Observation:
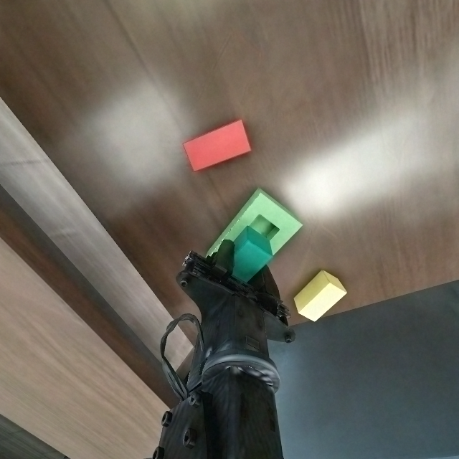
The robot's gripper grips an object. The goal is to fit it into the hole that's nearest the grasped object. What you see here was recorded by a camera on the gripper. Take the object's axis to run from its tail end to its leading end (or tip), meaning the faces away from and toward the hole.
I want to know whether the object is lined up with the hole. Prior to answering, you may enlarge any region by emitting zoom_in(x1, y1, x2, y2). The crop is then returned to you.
zoom_in(150, 180, 300, 330)
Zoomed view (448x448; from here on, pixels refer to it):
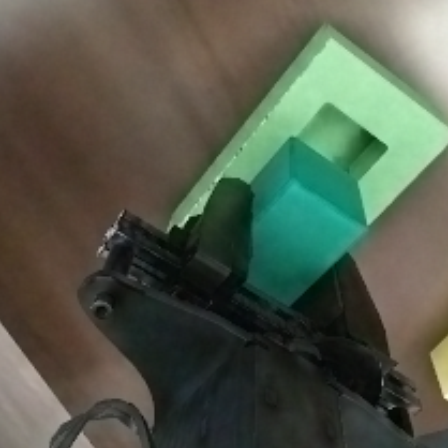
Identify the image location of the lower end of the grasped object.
[271, 216]
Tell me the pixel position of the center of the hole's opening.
[306, 183]
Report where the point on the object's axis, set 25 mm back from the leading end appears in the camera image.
[269, 261]
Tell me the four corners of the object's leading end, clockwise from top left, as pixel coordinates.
[291, 132], [360, 180], [253, 288], [190, 250]
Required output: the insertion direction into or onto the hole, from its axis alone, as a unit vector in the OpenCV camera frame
[0.07, -0.39, 0.92]
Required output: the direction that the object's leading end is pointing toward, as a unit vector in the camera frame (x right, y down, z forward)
[0.07, -0.46, 0.88]
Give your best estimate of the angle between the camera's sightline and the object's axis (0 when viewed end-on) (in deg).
34.3°
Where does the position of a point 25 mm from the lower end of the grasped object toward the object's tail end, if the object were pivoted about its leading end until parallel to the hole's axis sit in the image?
[270, 256]
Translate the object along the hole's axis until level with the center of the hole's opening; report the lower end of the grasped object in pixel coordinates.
[272, 187]
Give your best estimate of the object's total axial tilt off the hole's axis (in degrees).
4.3°
